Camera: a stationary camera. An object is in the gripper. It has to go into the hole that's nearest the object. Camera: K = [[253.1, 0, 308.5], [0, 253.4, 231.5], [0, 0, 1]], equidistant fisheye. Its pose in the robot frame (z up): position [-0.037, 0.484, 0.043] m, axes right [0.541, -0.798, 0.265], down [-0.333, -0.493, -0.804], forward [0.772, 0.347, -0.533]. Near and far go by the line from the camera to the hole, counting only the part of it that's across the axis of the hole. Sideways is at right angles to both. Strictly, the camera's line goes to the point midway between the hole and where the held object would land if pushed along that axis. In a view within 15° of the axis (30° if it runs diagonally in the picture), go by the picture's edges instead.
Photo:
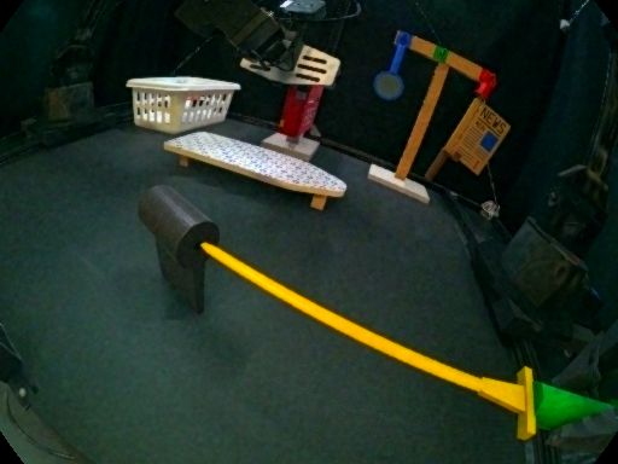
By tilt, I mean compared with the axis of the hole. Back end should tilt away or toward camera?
away
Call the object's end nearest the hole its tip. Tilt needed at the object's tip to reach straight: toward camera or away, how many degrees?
Toward, 5°
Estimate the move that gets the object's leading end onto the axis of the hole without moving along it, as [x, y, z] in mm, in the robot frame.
[3.6, 0.0, -8.5]
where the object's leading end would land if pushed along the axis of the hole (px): (193, 236)
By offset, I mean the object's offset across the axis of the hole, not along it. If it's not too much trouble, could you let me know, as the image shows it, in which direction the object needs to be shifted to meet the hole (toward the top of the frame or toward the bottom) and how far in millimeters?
Toward the bottom of the frame, 2.1 mm
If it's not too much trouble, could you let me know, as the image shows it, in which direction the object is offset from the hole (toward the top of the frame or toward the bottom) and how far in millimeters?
Toward the top of the frame, 2.1 mm
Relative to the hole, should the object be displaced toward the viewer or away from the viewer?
Away from the viewer
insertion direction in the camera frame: [-0.80, -0.49, 0.35]
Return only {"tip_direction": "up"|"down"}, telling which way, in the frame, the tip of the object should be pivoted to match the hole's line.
{"tip_direction": "up"}
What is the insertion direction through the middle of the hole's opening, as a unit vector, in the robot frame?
[0.00, 1.00, 0.00]
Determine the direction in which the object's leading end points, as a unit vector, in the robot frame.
[-0.04, 0.99, -0.13]
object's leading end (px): (202, 243)
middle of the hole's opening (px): (199, 246)
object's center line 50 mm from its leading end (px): (278, 290)
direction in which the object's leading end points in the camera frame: [-0.85, -0.37, 0.39]
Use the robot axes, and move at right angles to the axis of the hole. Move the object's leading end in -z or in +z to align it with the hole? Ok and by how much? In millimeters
-z, 8.5 mm
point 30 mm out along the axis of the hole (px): (234, 276)
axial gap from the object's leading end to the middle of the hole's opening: 8.0 mm
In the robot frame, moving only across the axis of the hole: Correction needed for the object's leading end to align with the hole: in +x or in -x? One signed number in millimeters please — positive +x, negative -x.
3.6
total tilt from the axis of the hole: 8 degrees
